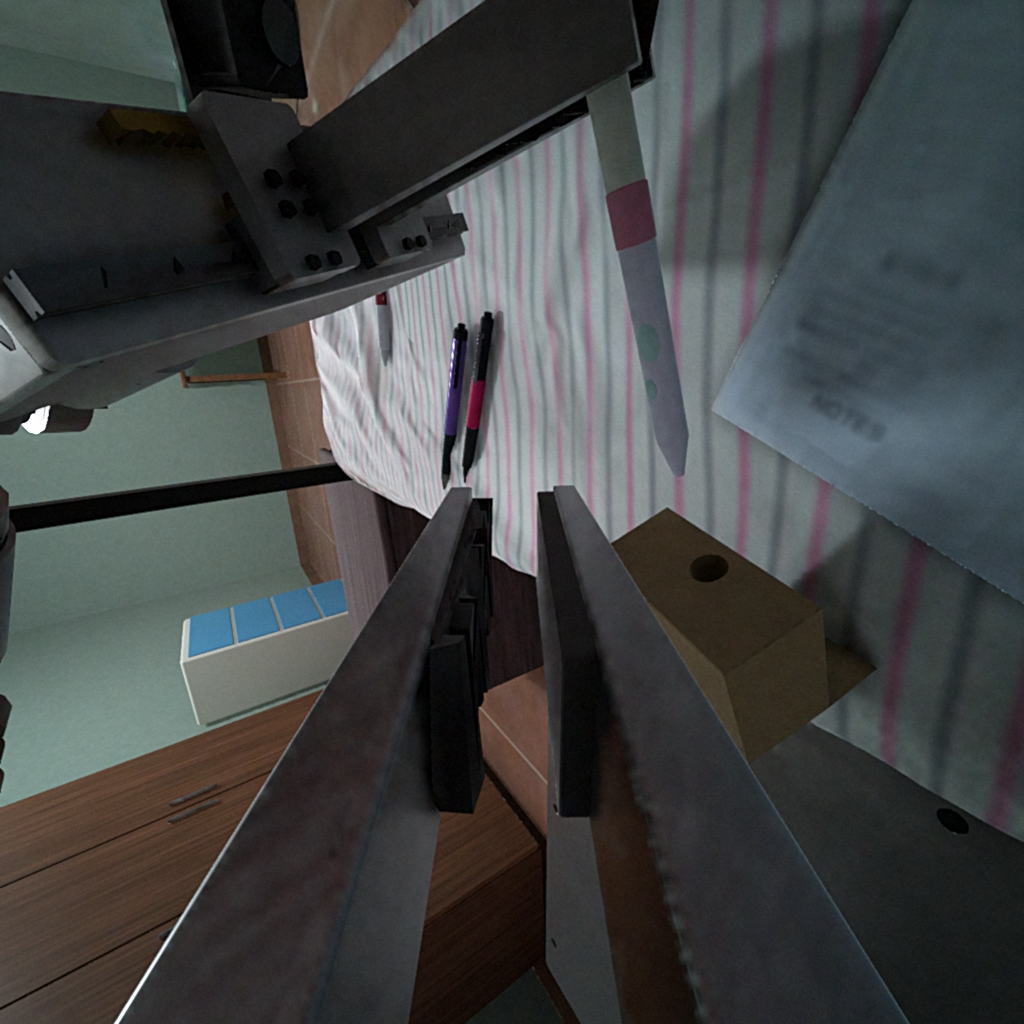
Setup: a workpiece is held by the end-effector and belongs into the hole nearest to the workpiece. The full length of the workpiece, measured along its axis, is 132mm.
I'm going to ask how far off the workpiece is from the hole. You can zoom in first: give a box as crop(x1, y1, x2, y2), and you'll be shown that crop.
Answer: crop(540, 340, 810, 610)
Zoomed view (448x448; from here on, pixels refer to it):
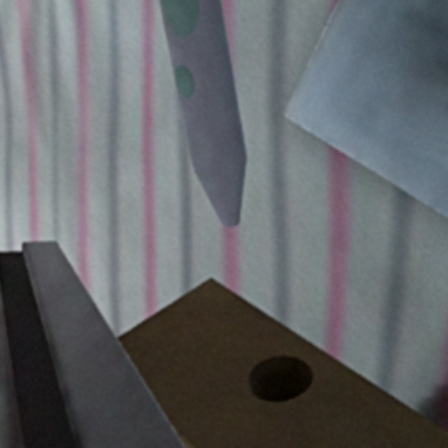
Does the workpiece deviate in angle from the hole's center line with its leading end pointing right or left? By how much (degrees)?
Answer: 4 degrees left
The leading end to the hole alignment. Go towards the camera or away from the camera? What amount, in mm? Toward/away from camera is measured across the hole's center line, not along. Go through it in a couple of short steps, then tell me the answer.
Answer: Leading end at (230, 223), hole at (279, 378)
Gap along the axis ≈ 27.1 mm
Pushed straight in, it lands at (259, 332)
Its miss has a component of 49.5 px away from the camera
Scale that way ≈ 3.79 px/mm
Offset = 49.5 / 3.79 = 13.1 mm
Answer: 13.1 mm towards
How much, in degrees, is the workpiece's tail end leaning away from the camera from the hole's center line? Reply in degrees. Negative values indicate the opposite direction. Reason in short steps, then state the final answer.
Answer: Leading end at (230, 223)
30 mm back along its center line: (200, 59)
If it were straight, that would be at (191, 72)
The difference has a component of 12.0 px away from the camera
At about 2.68 px/mm, that's 12.0 / 2.68 = 4.5 mm
Its tail end leans asin(4.5 / 30) = 9° that way, so its leading end points towards the camera
Answer: +9
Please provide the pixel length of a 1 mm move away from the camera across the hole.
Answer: 4.1
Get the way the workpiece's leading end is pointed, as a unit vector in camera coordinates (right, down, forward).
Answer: [0.32, 0.84, 0.44]
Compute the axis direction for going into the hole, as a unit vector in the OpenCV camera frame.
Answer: [0.40, 0.74, 0.54]
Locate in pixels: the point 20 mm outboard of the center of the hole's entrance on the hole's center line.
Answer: (258, 298)
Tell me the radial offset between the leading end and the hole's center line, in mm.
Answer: 13.1
